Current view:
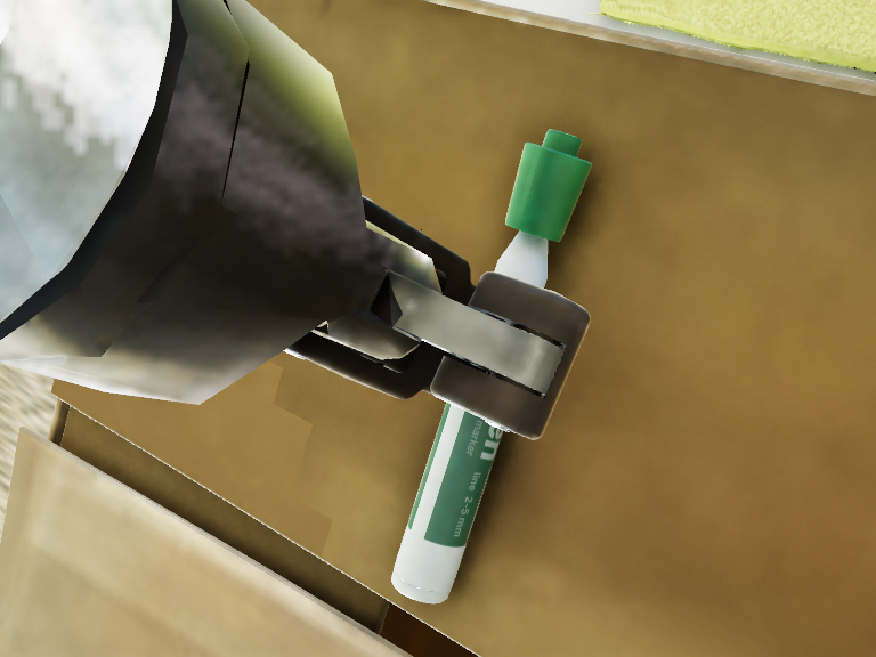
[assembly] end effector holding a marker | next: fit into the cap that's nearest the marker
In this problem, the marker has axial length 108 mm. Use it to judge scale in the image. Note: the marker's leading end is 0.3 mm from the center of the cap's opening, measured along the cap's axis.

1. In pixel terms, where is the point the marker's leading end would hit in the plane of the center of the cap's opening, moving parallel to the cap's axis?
[534, 233]

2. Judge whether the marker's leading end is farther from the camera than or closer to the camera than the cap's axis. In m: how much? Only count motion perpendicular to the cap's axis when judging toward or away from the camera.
Hard to tell from this view: somewhere between 0.0070 m closer and 0.0190 m farther. A closer look or another angle would help.

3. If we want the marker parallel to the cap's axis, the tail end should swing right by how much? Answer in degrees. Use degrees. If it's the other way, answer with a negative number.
-1

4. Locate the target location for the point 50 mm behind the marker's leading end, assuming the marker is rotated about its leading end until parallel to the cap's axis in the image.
[477, 403]

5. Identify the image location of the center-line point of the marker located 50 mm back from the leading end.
[479, 403]

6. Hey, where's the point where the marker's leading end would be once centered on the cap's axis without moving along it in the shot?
[531, 234]

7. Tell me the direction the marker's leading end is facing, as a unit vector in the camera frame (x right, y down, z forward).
[0.30, -0.94, -0.16]

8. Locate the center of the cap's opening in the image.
[532, 232]

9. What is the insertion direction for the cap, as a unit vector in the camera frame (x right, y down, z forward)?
[0.31, -0.94, -0.16]
